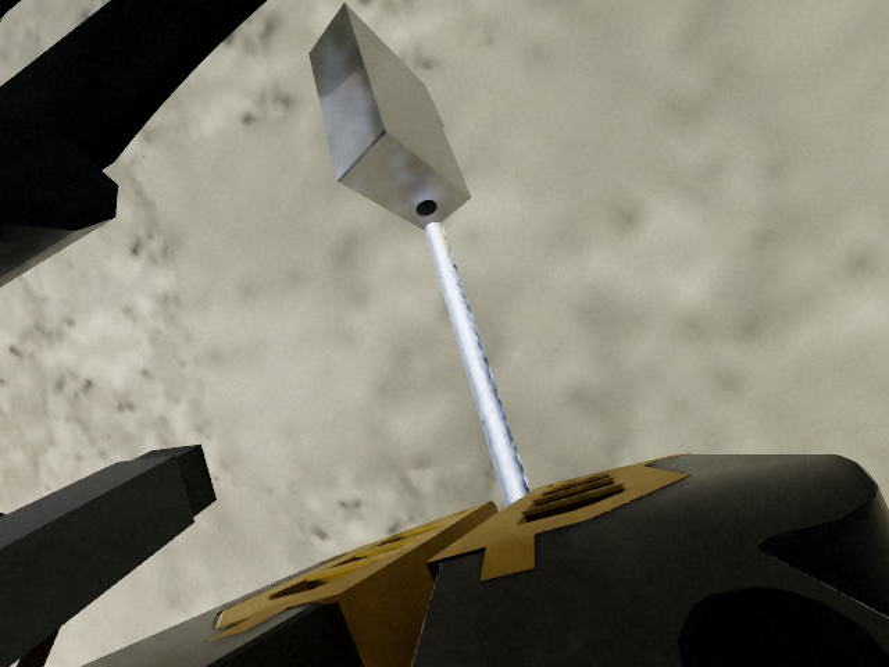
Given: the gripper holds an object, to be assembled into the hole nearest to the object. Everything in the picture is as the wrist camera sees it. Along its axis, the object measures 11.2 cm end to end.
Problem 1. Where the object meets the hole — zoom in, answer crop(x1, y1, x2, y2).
crop(370, 170, 510, 310)
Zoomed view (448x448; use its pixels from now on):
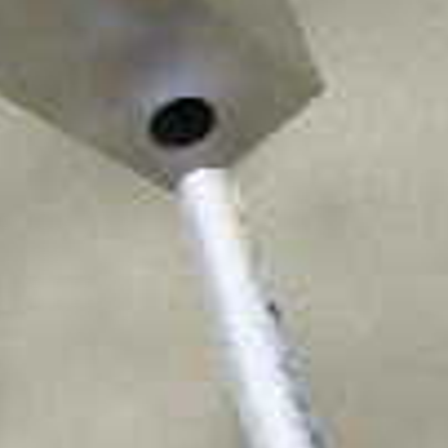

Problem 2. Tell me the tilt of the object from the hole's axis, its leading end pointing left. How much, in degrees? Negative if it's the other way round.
-1

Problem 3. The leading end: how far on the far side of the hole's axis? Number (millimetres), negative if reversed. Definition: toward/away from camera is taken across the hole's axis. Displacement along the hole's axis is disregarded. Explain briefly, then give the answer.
Leading end at [204, 186], hole at [182, 123]
Gap along the axis ≈ 4.8 mm
Pushed straight in, it lands at [192, 150]
Its miss has a component of 28.5 px away from the camera
Scale that way ≈ 6.9 px/mm
Offset = 28.5 / 6.9 = 4.1 mm
So: +4.1

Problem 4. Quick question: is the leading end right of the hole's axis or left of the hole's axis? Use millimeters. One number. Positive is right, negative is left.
+0.1

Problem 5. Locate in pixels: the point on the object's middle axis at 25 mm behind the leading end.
[268, 389]

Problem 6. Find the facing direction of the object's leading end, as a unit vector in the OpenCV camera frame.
[-0.24, -0.86, 0.45]

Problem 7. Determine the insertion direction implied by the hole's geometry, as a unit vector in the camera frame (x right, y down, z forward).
[-0.27, -0.88, 0.40]

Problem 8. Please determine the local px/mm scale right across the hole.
10.2

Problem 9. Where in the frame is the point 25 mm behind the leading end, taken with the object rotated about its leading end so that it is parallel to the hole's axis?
[276, 396]
